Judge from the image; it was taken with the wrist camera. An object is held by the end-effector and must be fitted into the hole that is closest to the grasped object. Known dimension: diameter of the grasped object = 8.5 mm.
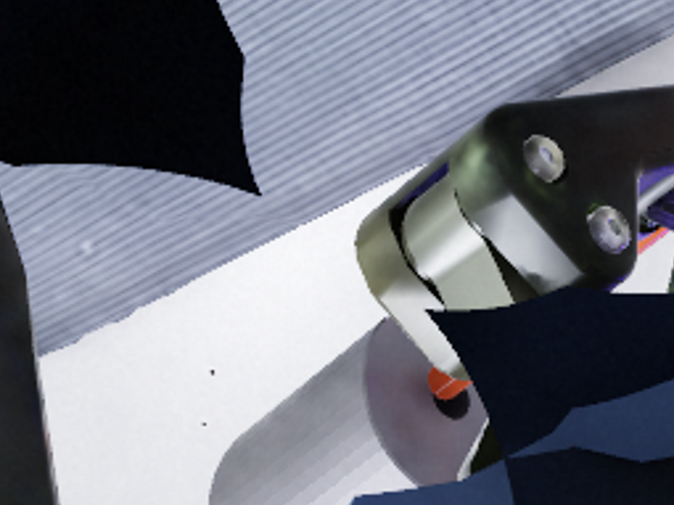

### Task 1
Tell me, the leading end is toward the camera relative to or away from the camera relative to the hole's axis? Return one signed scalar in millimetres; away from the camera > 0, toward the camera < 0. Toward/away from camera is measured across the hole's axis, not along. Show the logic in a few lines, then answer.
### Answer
Leading end at (441, 382), hole at (451, 396)
Gap along the axis ≈ 1.5 mm
Pushed straight in, it lands at (437, 385)
Its miss has a component of 5.5 px toward the camera
Scale that way ≈ 3.12 px/mm
Offset = 5.5 / 3.12 = 1.8 mm
Answer: -1.8
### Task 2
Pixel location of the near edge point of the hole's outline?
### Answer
(437, 407)
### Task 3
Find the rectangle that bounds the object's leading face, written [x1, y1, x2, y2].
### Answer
[427, 365, 456, 400]
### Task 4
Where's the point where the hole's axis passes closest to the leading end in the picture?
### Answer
(455, 393)
